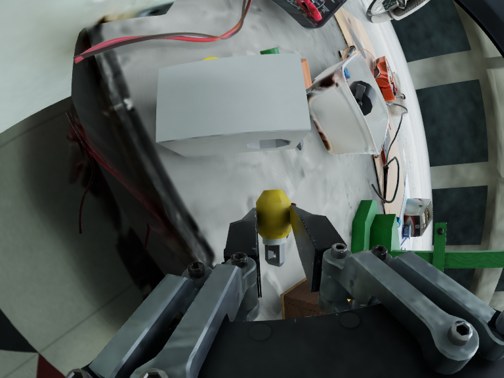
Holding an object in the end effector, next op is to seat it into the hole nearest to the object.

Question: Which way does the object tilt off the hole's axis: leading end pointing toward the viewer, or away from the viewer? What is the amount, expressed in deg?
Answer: toward, 1 degree
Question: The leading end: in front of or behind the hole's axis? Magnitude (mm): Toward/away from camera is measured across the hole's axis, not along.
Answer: Hard to tell from this view: probably between 1.0 mm in front and 11.0 mm behind. A closer look or another angle would help.
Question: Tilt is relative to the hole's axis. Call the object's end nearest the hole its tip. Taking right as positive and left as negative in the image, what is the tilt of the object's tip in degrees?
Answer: 2°
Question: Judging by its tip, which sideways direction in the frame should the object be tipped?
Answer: Left
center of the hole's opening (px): [269, 144]
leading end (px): [272, 189]
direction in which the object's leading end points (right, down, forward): [-0.04, -1.00, -0.01]
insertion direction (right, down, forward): [-0.07, -1.00, 0.01]
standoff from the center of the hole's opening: 26.5 mm
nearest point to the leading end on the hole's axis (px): [272, 189]
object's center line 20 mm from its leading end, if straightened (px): [274, 223]
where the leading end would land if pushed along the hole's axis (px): [269, 145]
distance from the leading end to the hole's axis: 2.2 mm
